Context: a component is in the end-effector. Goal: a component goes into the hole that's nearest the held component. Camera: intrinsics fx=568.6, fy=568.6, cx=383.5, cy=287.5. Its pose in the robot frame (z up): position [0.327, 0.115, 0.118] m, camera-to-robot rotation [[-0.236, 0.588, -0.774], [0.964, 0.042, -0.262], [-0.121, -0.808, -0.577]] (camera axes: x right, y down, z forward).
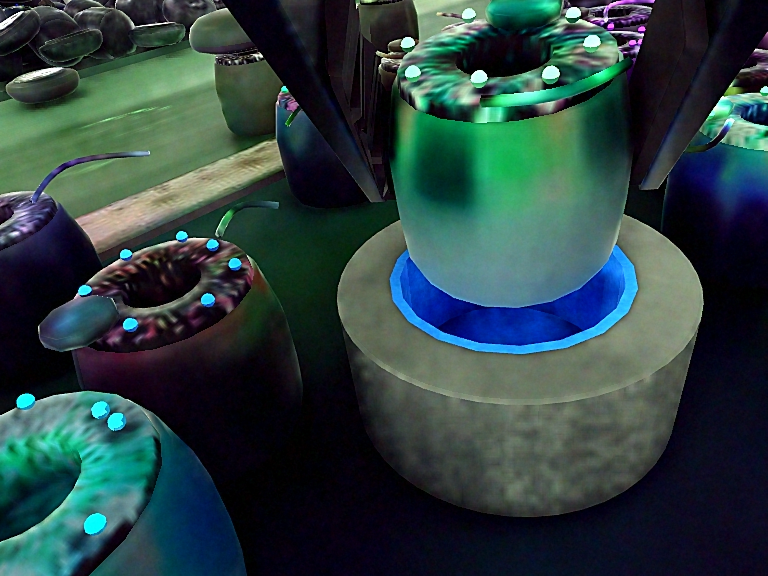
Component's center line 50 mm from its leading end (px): (503, 37)
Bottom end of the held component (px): (507, 239)
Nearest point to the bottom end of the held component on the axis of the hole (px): (508, 256)
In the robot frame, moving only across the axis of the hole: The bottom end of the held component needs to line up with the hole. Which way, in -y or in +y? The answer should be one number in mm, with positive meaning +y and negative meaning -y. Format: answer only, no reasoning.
0.6
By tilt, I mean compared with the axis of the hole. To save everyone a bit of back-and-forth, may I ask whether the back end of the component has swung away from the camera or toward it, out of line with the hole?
Toward
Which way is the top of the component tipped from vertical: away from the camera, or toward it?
toward
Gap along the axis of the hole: 4.7 mm
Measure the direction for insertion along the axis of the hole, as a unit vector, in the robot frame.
[0.00, 0.00, -1.00]
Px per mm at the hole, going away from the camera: 2.3
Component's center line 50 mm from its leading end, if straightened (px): (508, 25)
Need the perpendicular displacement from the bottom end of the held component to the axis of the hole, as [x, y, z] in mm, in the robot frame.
[7.8, 0.6, 0.0]
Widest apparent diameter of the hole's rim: 225 px
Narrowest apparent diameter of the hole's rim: 126 px
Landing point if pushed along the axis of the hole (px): (507, 255)
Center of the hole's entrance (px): (508, 272)
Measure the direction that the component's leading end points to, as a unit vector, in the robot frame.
[-0.15, 0.01, -0.99]
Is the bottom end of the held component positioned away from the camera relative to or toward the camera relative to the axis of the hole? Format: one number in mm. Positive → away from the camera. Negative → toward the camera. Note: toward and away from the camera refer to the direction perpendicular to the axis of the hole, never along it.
7.8
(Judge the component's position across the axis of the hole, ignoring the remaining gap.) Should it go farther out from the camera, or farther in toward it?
Farther in toward the camera, 7.8 mm.
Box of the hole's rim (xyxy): [400, 219, 625, 345]
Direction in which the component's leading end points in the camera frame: [0.17, 0.71, 0.68]
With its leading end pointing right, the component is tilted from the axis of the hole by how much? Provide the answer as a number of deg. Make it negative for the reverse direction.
1
